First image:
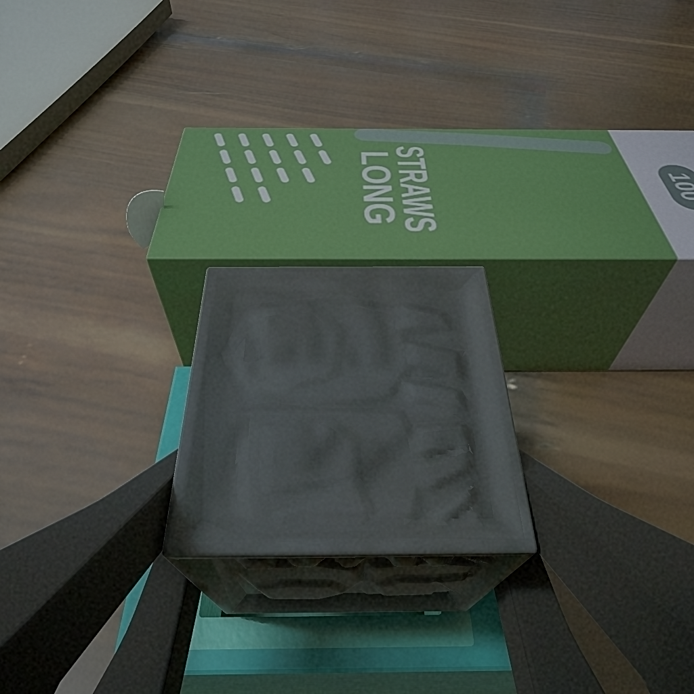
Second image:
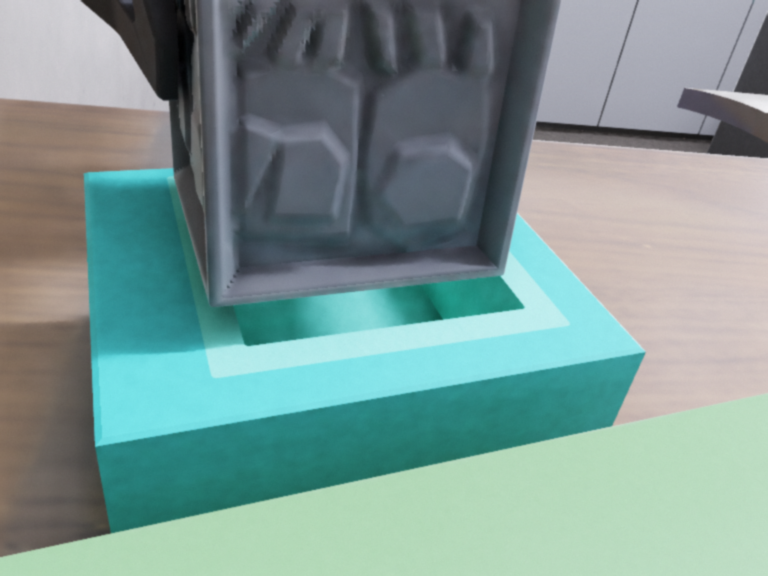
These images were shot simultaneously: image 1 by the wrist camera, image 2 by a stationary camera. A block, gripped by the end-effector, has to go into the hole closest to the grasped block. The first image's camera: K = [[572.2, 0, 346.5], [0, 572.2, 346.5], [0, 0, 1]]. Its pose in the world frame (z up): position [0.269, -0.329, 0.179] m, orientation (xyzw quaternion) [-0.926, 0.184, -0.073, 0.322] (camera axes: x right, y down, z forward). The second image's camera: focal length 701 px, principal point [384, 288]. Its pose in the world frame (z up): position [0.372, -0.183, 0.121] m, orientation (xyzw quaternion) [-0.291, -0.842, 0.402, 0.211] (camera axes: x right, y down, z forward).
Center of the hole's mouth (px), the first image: [322, 500]
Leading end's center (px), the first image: [345, 493]
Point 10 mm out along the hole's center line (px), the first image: [321, 483]
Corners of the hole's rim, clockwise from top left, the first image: [226, 409], [419, 409], [441, 614], [198, 617]
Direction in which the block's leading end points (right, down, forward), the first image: [-0.01, 0.54, 0.84]
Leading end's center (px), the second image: [325, 223]
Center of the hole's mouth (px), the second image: [350, 244]
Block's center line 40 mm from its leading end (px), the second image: [337, 14]
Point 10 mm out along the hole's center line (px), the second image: [355, 202]
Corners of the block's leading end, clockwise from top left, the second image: [173, 178], [400, 167], [505, 276], [209, 309]
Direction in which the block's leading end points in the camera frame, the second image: [-0.09, 0.85, 0.51]
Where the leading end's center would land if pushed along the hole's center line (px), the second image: [323, 245]
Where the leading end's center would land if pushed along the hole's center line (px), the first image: [345, 502]

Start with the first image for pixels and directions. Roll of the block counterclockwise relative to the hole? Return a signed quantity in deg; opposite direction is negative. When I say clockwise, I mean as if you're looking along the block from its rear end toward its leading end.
0

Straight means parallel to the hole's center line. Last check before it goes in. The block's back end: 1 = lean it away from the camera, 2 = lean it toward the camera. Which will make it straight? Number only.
1

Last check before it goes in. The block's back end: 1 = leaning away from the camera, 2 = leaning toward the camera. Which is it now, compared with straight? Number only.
2
